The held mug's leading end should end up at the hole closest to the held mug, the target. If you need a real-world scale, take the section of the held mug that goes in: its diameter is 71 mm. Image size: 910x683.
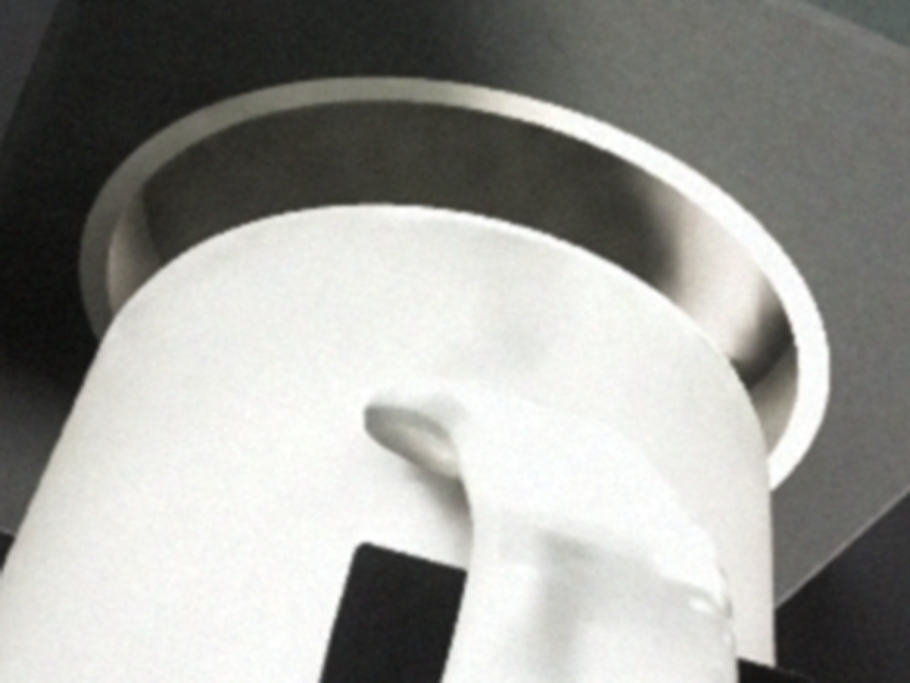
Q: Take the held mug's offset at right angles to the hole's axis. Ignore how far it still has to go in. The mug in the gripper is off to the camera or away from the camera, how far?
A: Away from the camera, 3.4 mm.
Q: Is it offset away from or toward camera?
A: Away
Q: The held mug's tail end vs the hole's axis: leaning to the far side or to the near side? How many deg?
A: Near side, 4 degrees
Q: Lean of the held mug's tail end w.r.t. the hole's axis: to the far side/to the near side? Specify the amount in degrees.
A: Near side, 4 degrees
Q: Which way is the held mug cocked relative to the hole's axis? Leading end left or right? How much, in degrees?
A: Left, 1 degree
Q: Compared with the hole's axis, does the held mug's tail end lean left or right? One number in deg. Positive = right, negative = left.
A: 1
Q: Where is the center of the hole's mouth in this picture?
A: x=448, y=348
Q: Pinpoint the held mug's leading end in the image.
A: x=431, y=437
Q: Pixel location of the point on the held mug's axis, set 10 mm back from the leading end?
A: x=415, y=514
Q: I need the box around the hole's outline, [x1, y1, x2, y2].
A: [107, 100, 799, 545]
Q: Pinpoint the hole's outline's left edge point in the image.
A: x=107, y=271
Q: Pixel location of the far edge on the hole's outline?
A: x=407, y=532
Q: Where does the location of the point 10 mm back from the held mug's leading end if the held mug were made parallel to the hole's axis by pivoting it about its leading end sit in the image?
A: x=412, y=518
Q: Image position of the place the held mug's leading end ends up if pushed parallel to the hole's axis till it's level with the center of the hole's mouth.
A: x=446, y=368
